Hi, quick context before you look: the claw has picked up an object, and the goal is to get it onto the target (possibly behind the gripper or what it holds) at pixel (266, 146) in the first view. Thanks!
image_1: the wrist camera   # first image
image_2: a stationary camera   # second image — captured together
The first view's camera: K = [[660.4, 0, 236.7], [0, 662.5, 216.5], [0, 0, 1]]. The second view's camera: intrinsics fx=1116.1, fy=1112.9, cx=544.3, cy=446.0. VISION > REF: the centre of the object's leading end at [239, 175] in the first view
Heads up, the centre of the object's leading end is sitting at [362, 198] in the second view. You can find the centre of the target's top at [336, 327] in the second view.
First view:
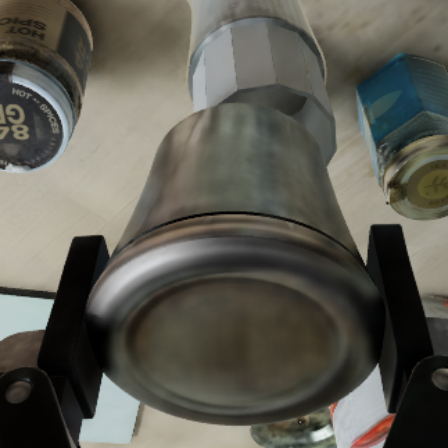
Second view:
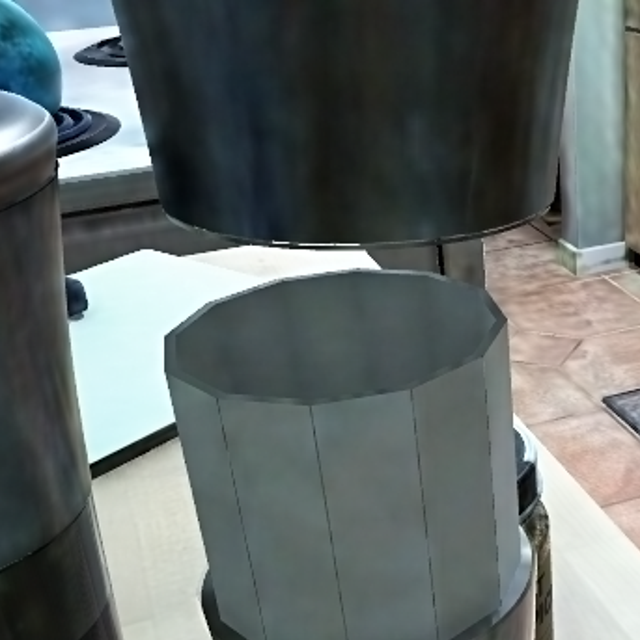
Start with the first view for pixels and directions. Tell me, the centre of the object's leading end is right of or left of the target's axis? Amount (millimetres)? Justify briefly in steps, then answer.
Leading end at [239, 175], target at [266, 146]
Gap along the axis ≈ 14.1 mm
Pushed straight on, it lands at [236, 145]
Its miss has a component of 29.7 px left
Scale that way ≈ 3.35 px/mm
Offset = 29.7 / 3.35 = 8.9 mm
Answer: left, 8.9 mm

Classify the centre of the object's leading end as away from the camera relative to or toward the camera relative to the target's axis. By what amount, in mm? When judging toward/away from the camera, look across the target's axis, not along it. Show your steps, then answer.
The first view: leading end at [239, 175], target at [266, 146]
The second view: leading end at [362, 198], target at [336, 327]
Let g be the gap along the axis, d the offset away from the first view's camera, and s the offset to the right in the first view
s ≈ -8.9 mm
In the first view it looks 7.0 mm out along the axis: 0.6 g + 0.8 d + 0.03 s = 7.0
In the second view it looks 15.7 mm out along the axis: 0.92 g + 0.18 d - 0.34 s = 15.7
Solving: g = 14.1 mm, d = -1.5 mm
Answer: toward, 1.5 mm

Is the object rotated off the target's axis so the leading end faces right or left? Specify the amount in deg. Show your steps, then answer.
Leading end at [239, 175]
50 mm back along its center line: [236, 312]
If it were straight, that would be at [253, 315]
The difference has a component of 15.9 px left
At about 4.42 px/mm, that's 15.9 / 4.42 = 3.6 mm
Its back end leans asin(3.6 / 50) = 4° that way, so its leading end points right
Answer: right, 4°

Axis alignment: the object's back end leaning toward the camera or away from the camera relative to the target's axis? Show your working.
If it were straight, the object would be seen about 39° from end-on
It's seen about 38° from end-on
Its back end leans 39 - 38 = 1° toward the camera, so its leading end points away from the camera
Answer: toward
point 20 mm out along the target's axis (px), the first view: [273, 189]
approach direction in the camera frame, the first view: [-0.06, -0.68, 0.73]
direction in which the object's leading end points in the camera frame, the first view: [0.02, -0.66, 0.75]
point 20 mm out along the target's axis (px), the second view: [314, 170]
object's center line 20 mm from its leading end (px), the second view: [353, 29]
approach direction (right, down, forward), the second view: [0.04, 0.87, 0.49]
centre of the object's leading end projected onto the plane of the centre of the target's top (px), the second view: [375, 302]
